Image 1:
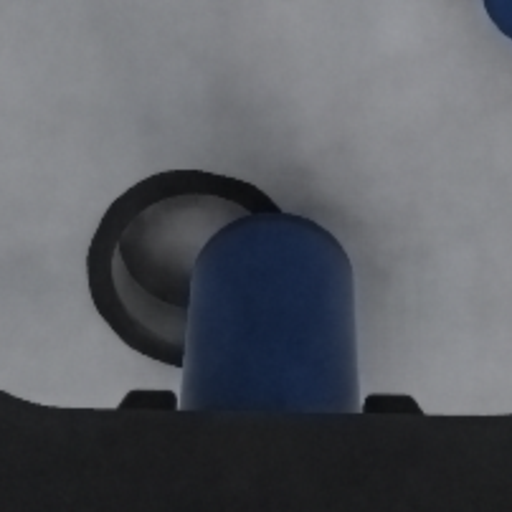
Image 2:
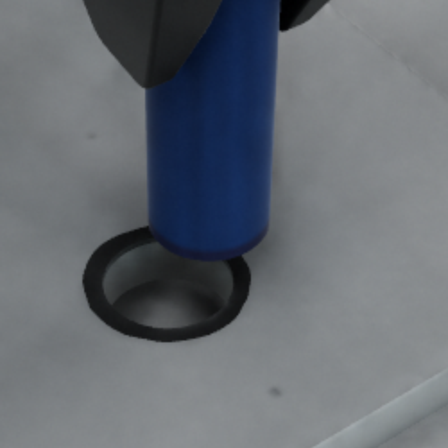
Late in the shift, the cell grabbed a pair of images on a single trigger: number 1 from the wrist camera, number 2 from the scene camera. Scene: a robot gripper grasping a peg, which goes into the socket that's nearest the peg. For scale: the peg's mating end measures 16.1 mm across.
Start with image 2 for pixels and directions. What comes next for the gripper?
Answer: Move the peg 5 mm left and 6 mm toward the camera. Then slide it straight in.
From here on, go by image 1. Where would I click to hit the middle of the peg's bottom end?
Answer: (272, 283)
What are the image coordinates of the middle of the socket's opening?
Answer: (196, 271)
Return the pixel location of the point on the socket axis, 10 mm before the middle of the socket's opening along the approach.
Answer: (191, 318)
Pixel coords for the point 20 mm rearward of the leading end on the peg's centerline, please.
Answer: (270, 389)
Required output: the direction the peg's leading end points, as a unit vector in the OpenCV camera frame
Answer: [-0.02, -0.30, 0.95]
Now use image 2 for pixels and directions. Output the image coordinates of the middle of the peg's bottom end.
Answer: (209, 221)
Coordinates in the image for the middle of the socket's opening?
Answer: (168, 281)
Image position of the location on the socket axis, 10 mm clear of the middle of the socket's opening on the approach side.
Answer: (167, 225)
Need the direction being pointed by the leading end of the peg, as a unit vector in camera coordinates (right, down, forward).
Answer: [-0.08, 0.68, 0.72]
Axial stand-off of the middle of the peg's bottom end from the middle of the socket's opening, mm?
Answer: 5 mm
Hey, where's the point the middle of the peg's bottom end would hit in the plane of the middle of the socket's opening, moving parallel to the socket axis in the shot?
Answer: (209, 250)
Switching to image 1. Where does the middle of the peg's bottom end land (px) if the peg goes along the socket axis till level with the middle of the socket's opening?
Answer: (273, 258)
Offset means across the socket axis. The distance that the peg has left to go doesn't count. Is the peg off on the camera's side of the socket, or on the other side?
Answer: the camera's side
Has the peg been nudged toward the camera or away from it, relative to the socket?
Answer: Toward it
